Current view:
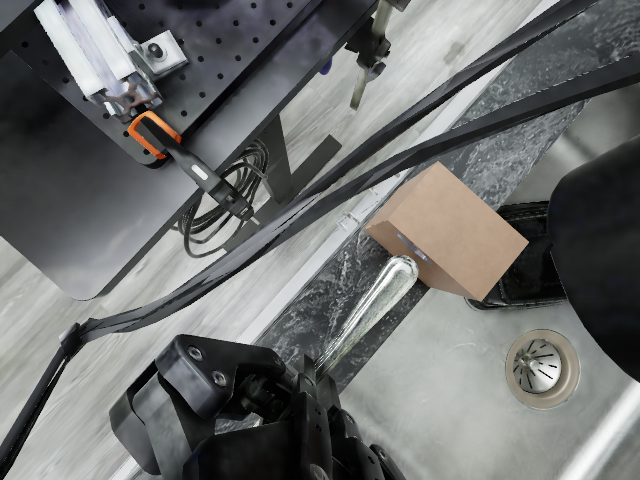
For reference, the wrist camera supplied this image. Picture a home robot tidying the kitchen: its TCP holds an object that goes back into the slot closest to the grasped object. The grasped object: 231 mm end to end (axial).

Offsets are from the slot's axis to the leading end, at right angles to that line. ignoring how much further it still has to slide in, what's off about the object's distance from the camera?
it's too close

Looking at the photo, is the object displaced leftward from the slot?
No

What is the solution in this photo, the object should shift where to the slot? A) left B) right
A
